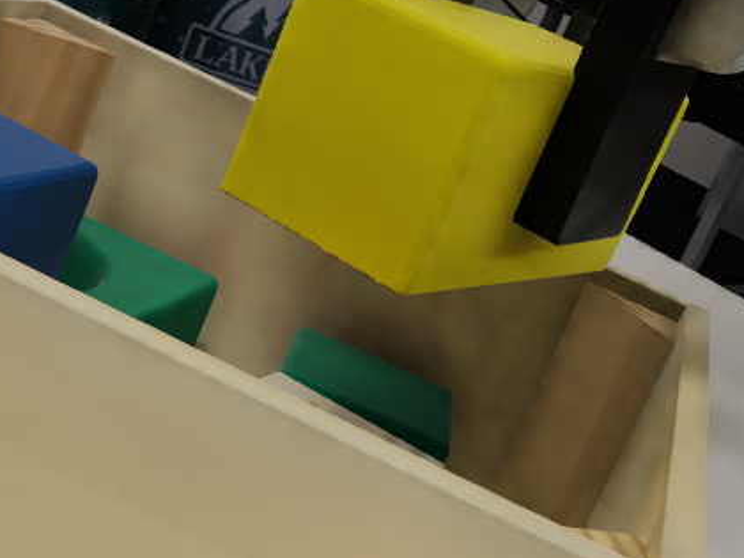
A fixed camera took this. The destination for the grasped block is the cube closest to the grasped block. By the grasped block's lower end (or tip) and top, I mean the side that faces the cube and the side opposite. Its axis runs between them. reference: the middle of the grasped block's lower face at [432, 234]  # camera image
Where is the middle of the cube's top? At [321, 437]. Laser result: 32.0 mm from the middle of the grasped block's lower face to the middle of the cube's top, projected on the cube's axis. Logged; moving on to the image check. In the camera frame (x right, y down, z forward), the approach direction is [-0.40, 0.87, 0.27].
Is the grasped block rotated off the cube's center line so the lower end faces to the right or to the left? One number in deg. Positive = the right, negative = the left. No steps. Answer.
1
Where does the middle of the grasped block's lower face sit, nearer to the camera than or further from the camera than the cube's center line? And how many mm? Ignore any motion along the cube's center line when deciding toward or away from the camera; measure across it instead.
Further, 2.5 mm
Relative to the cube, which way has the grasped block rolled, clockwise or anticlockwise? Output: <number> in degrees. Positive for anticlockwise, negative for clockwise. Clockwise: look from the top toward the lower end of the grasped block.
-9
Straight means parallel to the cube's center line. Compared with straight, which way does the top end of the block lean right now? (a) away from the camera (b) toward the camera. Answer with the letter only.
b
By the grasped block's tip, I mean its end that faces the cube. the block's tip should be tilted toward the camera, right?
yes
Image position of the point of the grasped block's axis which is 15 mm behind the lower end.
[475, 131]
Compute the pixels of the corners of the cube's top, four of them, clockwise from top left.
[173, 405], [278, 368], [453, 466], [373, 520]
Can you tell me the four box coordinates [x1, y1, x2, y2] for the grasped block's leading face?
[213, 187, 607, 300]
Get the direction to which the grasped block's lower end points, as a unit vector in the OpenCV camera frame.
[-0.38, 0.87, 0.31]
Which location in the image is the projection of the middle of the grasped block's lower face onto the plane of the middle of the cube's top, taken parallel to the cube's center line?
[342, 439]
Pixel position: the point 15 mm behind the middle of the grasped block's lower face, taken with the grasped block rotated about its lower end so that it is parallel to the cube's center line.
[477, 131]
